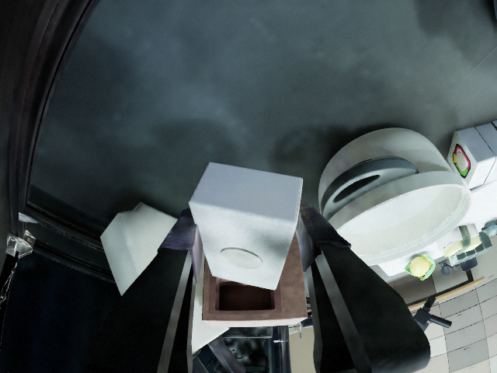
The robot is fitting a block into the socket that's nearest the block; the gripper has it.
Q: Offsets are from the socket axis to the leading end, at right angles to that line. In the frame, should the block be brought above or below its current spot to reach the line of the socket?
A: Below
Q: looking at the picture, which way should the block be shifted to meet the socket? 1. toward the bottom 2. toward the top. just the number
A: 1
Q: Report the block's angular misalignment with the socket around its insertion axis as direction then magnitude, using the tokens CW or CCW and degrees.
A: CW 15.0
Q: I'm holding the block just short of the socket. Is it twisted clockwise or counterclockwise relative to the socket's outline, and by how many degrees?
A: Clockwise, 15.0 degrees.
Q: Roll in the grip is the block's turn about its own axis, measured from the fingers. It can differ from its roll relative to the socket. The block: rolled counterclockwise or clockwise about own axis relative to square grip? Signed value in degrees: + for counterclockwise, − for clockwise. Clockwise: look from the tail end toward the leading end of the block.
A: -15.0
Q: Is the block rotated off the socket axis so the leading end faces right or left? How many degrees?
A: left, 0.2°
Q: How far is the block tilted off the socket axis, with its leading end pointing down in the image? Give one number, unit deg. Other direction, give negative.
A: +3.9
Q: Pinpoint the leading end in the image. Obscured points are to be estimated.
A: (247, 267)
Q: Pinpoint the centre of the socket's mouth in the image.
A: (244, 293)
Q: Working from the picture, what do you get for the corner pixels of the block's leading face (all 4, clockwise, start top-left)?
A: (222, 244), (282, 257), (275, 290), (211, 276)
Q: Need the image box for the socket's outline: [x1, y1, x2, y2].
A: [215, 276, 274, 310]
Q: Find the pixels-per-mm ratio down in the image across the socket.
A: 1.4
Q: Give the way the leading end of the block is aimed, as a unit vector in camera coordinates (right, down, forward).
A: [0.00, 0.66, 0.75]
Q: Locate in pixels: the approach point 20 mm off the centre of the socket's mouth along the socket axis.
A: (244, 286)
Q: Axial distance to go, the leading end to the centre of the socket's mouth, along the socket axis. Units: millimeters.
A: Hard to tell when looking along the axis: about 28 to 47 mm. A look from the side would settle it.
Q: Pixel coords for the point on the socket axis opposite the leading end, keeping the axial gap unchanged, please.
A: (244, 281)
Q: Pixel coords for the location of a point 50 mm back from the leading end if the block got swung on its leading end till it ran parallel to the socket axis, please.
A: (247, 228)
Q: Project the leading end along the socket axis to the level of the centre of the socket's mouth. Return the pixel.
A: (247, 281)
